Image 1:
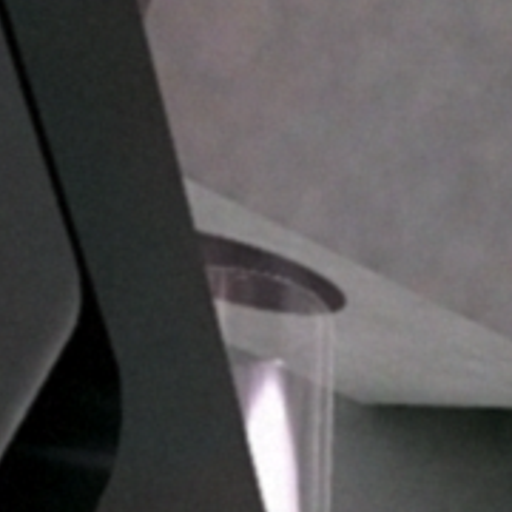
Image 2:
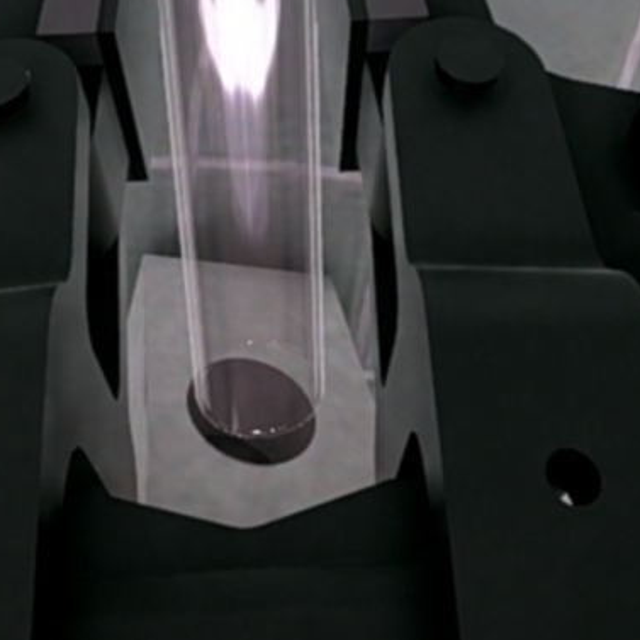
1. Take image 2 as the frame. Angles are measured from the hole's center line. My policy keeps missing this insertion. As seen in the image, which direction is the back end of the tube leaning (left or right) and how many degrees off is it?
Left, 17 degrees

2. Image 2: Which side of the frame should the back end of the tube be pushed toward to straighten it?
Right

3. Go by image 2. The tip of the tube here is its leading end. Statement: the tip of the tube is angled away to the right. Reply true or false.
true
